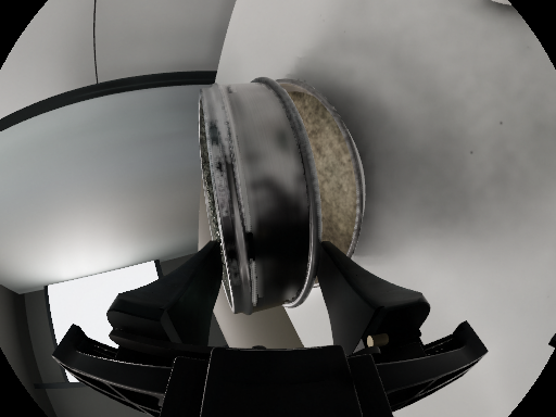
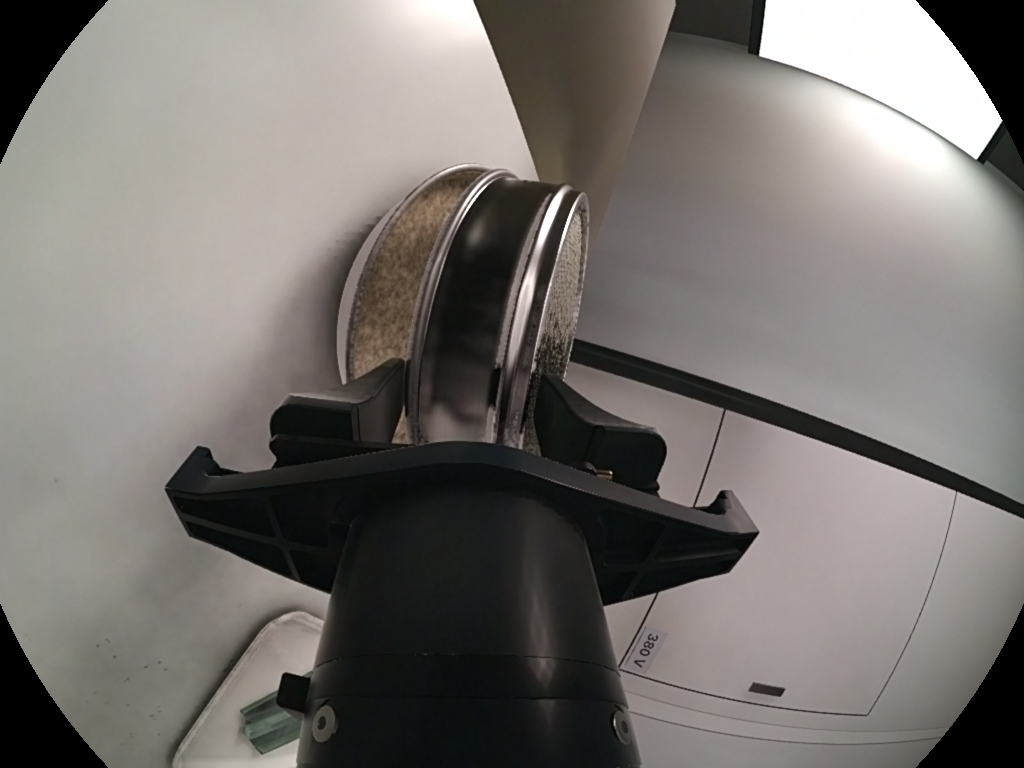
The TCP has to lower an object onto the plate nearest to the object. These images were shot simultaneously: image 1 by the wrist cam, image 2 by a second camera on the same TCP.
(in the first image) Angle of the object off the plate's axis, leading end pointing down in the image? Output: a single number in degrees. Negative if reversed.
3
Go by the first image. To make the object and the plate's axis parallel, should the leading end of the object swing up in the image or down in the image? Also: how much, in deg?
Up, 3 degrees
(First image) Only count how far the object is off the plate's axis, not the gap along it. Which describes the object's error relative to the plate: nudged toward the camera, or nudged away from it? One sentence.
It's nudged toward the camera.
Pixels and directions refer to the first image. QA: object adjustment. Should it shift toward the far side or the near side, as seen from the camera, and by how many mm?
Far side, 11.0 mm
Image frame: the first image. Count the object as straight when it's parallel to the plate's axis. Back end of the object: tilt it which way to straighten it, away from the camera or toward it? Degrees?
Toward the camera, 10°
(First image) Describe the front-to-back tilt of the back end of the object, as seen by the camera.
Leaning away from the camera
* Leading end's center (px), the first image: (261, 194)
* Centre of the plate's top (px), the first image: (273, 187)
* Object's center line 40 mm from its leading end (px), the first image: (218, 201)
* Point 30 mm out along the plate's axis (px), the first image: (247, 192)
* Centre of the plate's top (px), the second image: (467, 324)
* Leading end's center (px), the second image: (485, 336)
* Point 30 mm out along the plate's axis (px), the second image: (505, 335)
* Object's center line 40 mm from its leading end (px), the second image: (545, 348)
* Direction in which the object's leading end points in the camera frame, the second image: [-0.96, -0.22, 0.20]
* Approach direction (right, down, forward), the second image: [-0.89, -0.30, 0.34]
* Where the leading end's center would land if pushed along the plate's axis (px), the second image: (457, 328)
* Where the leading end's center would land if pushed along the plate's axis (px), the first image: (280, 190)
